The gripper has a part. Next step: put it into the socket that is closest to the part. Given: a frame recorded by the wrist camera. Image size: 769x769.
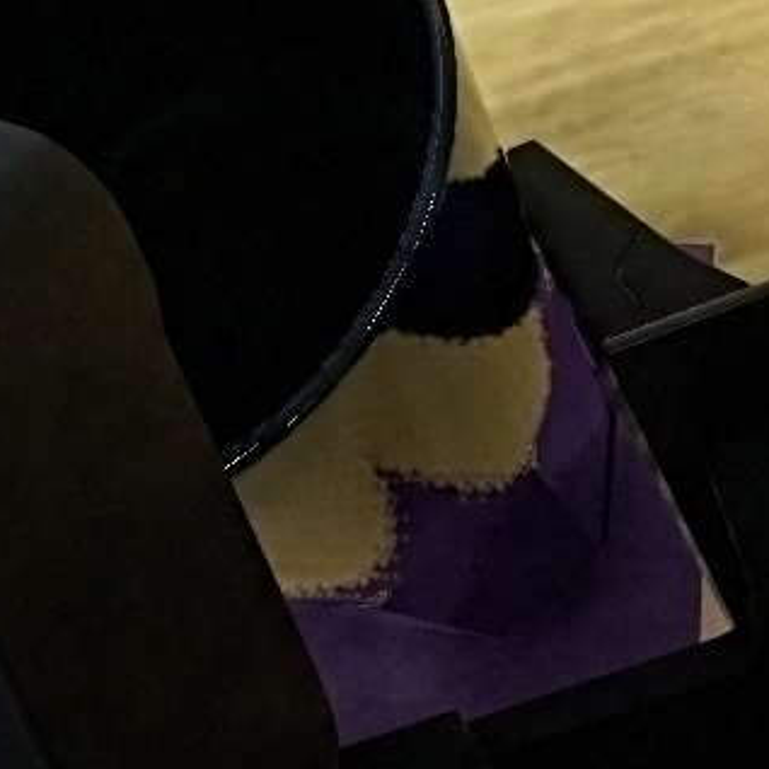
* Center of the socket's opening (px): (446, 450)
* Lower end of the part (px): (458, 470)
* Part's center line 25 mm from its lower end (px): (412, 429)
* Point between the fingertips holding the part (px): (267, 283)
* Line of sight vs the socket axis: 22°
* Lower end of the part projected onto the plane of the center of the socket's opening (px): (461, 473)
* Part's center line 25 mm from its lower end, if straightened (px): (419, 422)

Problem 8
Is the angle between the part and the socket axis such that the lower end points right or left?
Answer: Right

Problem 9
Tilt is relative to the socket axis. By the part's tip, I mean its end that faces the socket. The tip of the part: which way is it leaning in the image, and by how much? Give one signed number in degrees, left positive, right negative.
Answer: -3°

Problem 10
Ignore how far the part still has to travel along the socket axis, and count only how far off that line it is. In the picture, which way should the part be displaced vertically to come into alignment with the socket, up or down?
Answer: Up

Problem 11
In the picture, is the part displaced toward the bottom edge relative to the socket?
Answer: Yes

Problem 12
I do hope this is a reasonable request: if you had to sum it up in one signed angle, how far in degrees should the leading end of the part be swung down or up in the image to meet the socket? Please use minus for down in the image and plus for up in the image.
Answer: -2°

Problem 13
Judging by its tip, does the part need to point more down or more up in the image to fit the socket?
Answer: down
